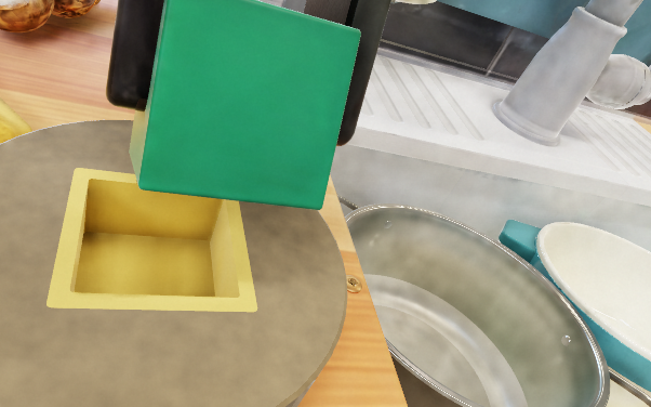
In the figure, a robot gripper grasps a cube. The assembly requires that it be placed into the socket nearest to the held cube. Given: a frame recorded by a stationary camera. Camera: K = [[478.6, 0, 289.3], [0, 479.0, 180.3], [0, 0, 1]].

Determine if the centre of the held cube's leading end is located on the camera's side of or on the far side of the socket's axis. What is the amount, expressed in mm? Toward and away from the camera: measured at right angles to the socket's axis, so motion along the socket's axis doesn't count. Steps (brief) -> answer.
Lower end at (217, 180), socket at (160, 234)
Gap along the axis ≈ 23.3 mm
Pushed straight in, it lands at (191, 265)
Its miss has a component of 23.1 px towards the camera
Scale that way ≈ 3.54 px/mm
Offset = 23.1 / 3.54 = 6.5 mm
Answer: 6.5 mm to the camera's side

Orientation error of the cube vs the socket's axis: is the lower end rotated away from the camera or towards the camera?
towards

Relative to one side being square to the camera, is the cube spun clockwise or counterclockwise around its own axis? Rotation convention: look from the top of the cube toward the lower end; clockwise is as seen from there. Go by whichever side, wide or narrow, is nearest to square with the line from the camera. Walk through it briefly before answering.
Across its lower end, its midline runs from (132, 169) to (291, 190)
Square to the camera, that would run from (133, 165) to (296, 194)
So it's rolled about 14° counterclockwise
Answer: counterclockwise

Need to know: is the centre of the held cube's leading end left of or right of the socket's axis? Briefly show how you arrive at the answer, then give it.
Lower end at (217, 180), socket at (160, 234)
Gap along the axis ≈ 23.3 mm
Pushed straight in, it lands at (191, 265)
Its miss has a component of 38.3 px right
Scale that way ≈ 4.83 px/mm
Offset = 38.3 / 4.83 = 7.9 mm
Answer: right
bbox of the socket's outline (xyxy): [69, 178, 240, 297]
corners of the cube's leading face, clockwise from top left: (128, 154), (267, 173), (323, 211), (137, 190)
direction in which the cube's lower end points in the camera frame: [-0.20, 0.97, 0.16]
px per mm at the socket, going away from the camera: 3.4
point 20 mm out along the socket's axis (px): (176, 162)
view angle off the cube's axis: 79°
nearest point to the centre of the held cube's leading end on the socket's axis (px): (179, 148)
